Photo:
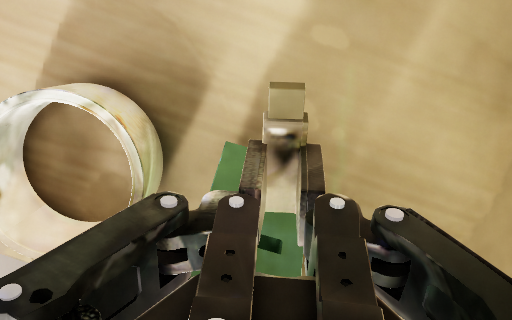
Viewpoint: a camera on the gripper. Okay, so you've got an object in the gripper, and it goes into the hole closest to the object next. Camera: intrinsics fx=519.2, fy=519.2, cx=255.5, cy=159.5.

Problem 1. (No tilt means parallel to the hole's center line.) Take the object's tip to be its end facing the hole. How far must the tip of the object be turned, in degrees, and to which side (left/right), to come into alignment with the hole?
12 degrees, left
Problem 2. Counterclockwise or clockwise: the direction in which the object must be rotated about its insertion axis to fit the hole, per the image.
clockwise
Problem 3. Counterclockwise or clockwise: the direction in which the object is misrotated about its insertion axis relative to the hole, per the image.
counterclockwise
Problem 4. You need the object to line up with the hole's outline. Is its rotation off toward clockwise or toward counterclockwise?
It's off toward counterclockwise.
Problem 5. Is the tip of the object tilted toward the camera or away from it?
away
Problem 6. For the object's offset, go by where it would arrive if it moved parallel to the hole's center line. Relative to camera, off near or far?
Near
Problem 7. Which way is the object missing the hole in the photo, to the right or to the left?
It's missing it to the right.
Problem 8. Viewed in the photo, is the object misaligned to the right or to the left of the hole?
Right
